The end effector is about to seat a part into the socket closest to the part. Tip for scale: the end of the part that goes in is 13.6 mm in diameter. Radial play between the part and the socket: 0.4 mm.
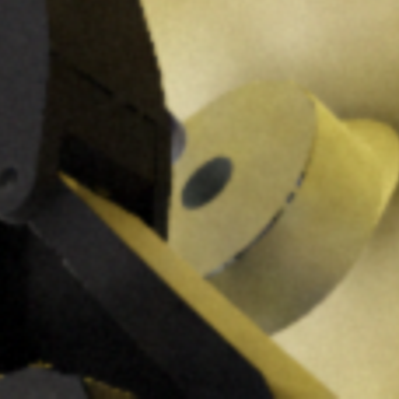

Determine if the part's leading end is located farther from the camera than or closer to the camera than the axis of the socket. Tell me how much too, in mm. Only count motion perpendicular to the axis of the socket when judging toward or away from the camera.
farther, 6 mm

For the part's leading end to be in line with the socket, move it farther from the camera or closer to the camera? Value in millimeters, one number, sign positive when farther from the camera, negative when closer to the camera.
-6

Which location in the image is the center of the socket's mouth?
x=206, y=182

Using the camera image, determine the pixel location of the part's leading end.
x=173, y=155

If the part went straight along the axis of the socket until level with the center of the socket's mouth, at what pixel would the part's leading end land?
x=195, y=174
